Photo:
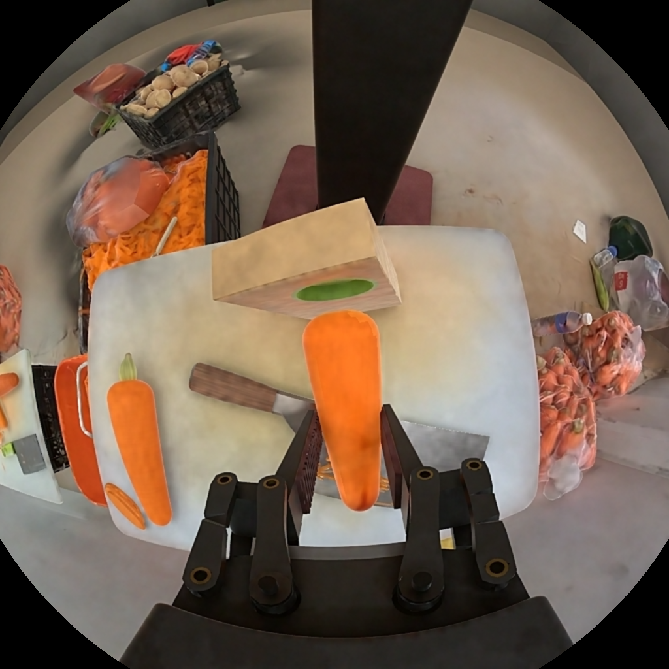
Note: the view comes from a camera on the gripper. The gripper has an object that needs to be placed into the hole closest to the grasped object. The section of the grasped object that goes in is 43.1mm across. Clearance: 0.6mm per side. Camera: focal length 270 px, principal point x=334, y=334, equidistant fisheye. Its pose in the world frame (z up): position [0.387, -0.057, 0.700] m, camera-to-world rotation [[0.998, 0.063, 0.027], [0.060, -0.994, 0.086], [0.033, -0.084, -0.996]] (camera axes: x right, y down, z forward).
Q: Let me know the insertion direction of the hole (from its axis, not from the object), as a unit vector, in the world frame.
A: [-0.20, 0.98, 0.00]
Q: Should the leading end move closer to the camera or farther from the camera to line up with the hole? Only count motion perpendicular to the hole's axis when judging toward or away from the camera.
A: closer
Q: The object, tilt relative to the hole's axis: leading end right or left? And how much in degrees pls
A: right, 1 deg
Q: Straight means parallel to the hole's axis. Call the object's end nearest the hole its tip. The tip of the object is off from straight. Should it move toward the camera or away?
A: away
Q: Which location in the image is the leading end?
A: x=337, y=311
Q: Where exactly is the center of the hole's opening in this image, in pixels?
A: x=335, y=291
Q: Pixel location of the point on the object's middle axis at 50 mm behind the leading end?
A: x=347, y=392
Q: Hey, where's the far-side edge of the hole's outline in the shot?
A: x=336, y=299
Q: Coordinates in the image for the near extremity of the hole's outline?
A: x=333, y=280
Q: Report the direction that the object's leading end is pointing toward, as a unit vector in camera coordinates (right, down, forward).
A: [-0.13, -0.99, -0.07]
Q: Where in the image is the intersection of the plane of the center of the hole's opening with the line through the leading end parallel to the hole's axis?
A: x=335, y=294
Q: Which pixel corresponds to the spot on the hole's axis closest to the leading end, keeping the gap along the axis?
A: x=337, y=308
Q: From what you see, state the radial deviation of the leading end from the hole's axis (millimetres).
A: 8.7 mm
